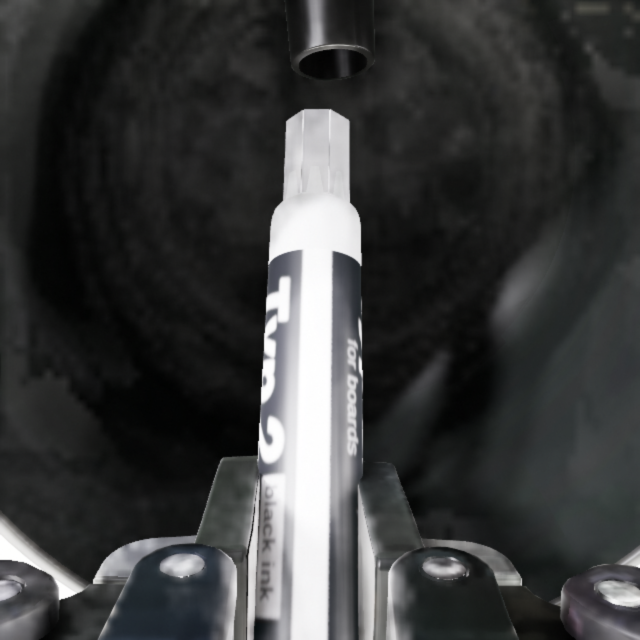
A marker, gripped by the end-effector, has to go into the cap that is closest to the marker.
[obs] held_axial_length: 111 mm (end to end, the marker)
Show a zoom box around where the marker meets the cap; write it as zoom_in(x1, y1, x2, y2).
zoom_in(130, 10, 500, 380)
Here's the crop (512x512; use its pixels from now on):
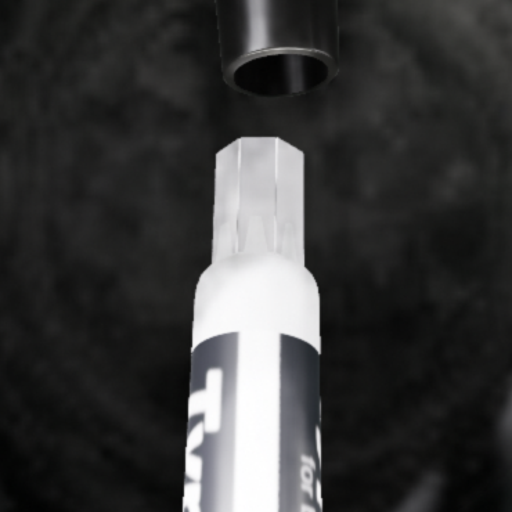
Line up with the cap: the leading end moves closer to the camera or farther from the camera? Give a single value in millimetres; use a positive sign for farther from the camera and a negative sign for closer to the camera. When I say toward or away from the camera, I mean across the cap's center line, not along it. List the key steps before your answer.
Leading end at (260, 163), cap at (280, 75)
Gap along the axis ≈ 10.4 mm
Pushed straight in, it lands at (256, 92)
Its miss has a component of 16.1 px farther from the camera
Scale that way ≈ 2.96 px/mm
Offset = 16.1 / 2.96 = 5.4 mm
Answer: -5.4
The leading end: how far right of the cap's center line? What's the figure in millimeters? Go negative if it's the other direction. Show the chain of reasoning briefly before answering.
Leading end at (260, 163), cap at (280, 75)
Gap along the axis ≈ 10.4 mm
Pushed straight in, it lands at (256, 92)
Its miss has a component of 25.6 px left
Scale that way ≈ 7.1 px/mm
Offset = 25.6 / 7.1 = 3.6 mm
Answer: -3.6
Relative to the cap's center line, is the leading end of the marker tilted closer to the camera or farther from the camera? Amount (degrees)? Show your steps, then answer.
If it were straight, the marker would be seen about 71° from end-on
It's seen about 55° from end-on
Its rear end leans 71 - 55 = 16° closer to the camera, so its leading end points farther from the camera
Answer: farther, 16°
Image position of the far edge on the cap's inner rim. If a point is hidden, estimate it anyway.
(281, 94)
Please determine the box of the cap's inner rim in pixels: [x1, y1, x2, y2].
[233, 53, 328, 94]
